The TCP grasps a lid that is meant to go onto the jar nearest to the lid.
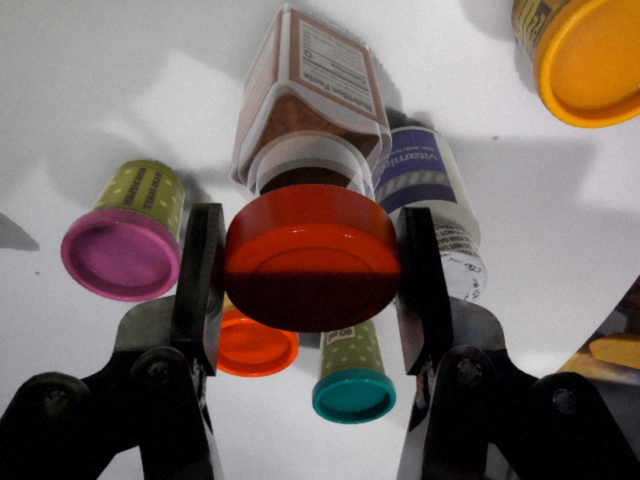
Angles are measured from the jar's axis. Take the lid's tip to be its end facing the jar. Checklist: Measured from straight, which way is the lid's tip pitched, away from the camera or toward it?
The tip is pitched 7° toward the camera.

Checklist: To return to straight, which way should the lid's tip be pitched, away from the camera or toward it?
The tip should be pitched 7° away from the camera.

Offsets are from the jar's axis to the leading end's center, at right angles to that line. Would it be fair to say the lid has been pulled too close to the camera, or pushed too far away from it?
pulled

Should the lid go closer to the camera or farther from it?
Farther

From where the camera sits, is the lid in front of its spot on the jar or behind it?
in front
